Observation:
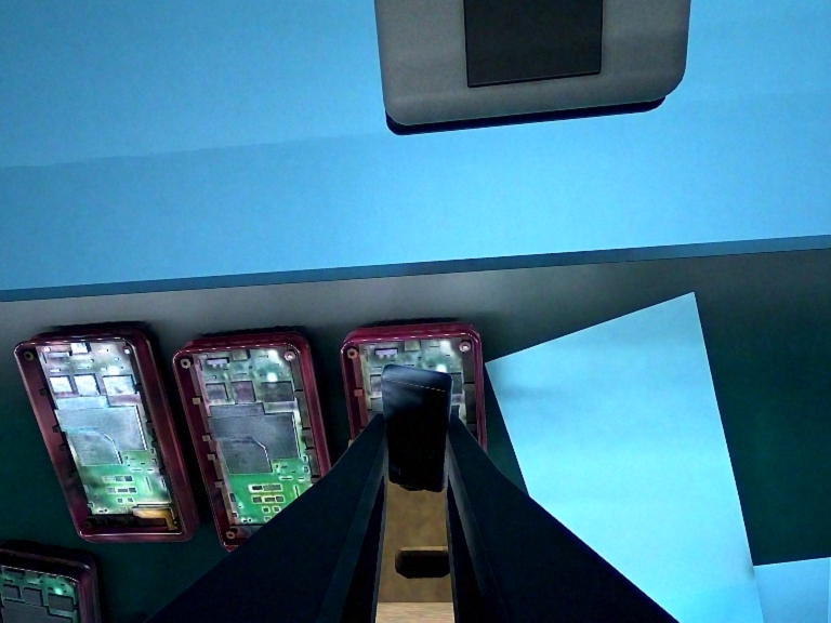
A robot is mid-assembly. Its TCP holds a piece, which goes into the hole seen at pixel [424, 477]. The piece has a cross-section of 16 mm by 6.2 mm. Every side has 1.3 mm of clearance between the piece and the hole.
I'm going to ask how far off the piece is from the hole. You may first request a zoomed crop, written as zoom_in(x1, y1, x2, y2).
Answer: zoom_in(250, 313, 560, 623)
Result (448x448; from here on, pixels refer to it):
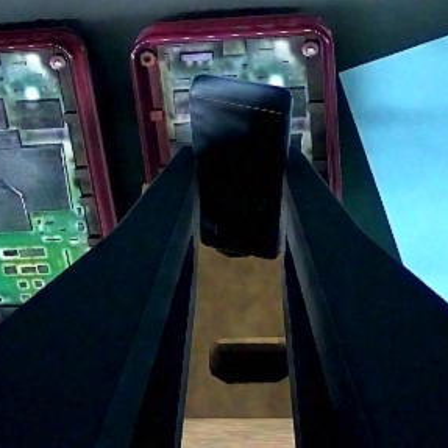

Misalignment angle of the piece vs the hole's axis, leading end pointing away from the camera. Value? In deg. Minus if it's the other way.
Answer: -4

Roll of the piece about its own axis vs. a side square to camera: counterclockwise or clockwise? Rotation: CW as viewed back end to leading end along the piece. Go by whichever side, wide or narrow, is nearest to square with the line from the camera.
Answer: Clockwise

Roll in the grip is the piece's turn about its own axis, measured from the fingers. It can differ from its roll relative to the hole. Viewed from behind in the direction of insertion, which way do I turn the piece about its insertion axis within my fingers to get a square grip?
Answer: Anticlockwise

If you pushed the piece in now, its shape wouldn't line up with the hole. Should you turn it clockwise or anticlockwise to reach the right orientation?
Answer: Turn it anticlockwise.

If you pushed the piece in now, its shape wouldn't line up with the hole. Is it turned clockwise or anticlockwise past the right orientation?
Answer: It's turned clockwise past it.

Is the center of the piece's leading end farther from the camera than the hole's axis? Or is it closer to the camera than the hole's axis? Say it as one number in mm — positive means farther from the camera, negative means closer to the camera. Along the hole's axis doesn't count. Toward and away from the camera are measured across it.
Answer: -12.7

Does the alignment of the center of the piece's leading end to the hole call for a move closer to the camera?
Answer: No
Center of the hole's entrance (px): (251, 238)
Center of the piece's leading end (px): (240, 243)
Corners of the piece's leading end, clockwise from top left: (205, 223), (282, 239), (277, 265), (198, 247)
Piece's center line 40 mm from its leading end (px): (240, 114)
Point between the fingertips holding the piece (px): (239, 172)
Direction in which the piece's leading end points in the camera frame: [0.00, 0.76, 0.65]
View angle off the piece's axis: 28 deg
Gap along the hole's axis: 28.3 mm
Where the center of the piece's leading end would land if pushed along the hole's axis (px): (255, 293)
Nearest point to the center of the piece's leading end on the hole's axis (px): (237, 183)
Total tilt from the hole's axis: 9 deg
